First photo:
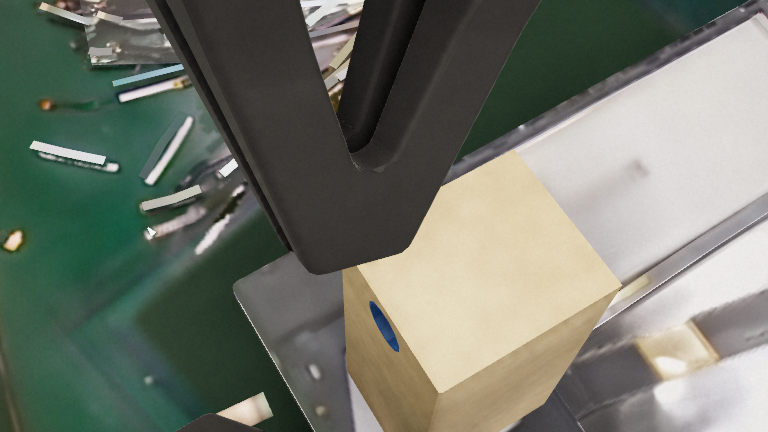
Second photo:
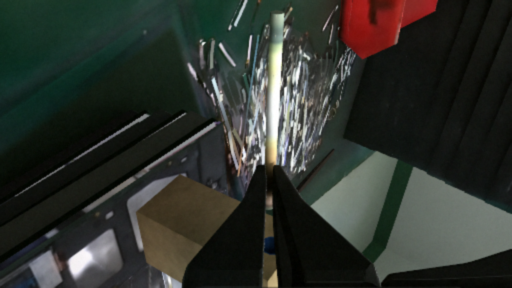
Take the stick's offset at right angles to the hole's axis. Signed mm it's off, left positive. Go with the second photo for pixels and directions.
2.5 mm
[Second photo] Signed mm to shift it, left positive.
-2.5 mm
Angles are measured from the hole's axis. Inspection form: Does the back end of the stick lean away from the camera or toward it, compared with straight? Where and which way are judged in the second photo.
The back end leans 6° away from the camera.
